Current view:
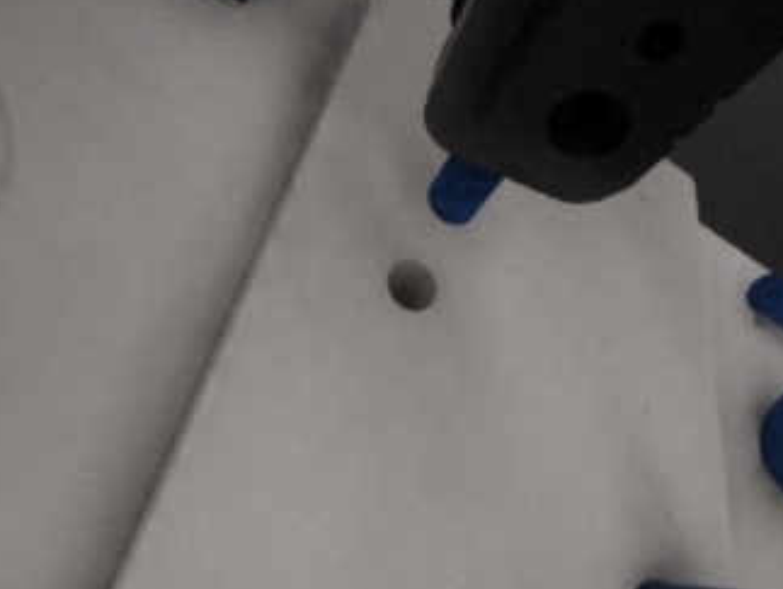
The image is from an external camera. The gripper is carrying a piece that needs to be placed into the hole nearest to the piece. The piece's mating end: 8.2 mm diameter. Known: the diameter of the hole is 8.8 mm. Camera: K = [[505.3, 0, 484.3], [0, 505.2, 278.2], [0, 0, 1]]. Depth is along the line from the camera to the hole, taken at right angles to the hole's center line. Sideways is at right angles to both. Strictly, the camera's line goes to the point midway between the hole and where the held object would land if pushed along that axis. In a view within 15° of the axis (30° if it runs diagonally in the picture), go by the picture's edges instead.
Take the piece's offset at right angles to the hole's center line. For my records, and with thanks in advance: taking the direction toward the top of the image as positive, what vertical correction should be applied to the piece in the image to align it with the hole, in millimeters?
-6 mm
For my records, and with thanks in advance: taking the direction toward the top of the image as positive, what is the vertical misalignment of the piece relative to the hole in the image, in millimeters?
+6 mm
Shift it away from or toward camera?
Toward
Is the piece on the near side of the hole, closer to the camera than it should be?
No
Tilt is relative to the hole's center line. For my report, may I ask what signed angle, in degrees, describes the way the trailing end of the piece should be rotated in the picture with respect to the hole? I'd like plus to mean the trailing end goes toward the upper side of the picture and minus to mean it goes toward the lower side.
-8.4°
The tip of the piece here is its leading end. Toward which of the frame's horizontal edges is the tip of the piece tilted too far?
Toward the bottom edge
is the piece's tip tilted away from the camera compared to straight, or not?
yes
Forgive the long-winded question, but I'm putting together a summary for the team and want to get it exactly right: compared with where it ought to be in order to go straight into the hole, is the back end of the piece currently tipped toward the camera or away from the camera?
Toward
